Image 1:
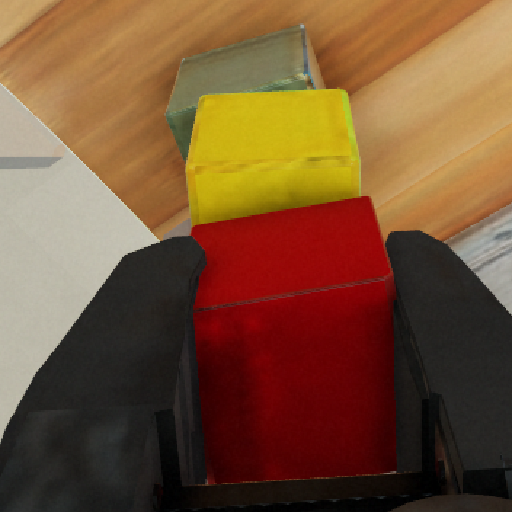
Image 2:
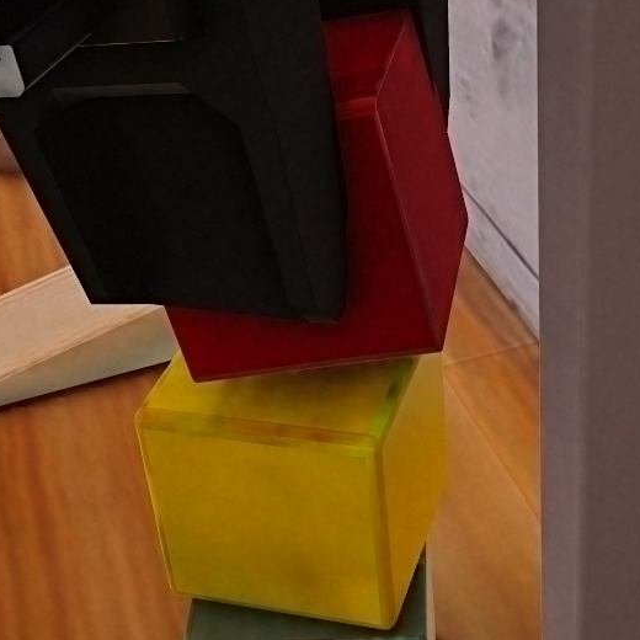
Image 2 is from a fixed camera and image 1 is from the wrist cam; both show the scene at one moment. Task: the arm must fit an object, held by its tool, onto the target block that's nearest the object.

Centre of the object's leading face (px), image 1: (295, 288)
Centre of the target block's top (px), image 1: (277, 238)
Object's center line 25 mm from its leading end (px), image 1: (298, 376)
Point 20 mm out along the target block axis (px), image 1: (276, 317)
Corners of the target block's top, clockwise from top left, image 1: (183, 166), (361, 158), (363, 303), (198, 311)
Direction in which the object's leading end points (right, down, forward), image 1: [-0.03, -0.19, 0.98]
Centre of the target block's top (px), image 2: (292, 353)
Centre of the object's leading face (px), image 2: (339, 299)
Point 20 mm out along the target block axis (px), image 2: (273, 204)
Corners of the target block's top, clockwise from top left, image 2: (223, 277), (442, 298), (377, 446), (128, 414)
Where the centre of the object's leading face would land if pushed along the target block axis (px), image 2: (344, 344)
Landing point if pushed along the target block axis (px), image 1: (294, 264)
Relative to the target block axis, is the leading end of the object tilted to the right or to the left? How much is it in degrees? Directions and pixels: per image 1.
0°
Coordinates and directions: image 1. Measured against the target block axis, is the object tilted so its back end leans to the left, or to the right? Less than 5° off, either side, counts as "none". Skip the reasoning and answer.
none
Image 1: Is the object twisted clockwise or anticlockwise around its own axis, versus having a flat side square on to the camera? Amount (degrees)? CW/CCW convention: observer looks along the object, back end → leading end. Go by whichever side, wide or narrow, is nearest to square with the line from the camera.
Anticlockwise, 8°
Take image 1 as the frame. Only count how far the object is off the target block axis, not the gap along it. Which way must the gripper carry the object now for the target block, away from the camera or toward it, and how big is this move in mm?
Toward the camera, 5.4 mm.
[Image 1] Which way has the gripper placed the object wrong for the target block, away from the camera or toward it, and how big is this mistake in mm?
Away from the camera, 5.4 mm.
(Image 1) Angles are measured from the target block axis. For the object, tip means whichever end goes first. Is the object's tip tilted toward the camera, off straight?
No.
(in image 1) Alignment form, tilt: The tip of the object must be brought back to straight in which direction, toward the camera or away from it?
The tip must be brought back 11° toward the camera.
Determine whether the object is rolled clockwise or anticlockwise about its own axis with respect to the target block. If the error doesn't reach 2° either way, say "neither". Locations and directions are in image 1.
Anticlockwise
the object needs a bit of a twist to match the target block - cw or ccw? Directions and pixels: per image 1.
cw
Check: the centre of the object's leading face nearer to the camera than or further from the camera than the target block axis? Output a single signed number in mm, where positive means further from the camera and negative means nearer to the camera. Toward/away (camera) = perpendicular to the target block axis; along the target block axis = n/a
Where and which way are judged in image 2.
0.5
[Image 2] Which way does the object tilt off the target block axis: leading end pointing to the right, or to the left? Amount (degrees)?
Right, 10°
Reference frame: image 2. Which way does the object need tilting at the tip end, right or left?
Left
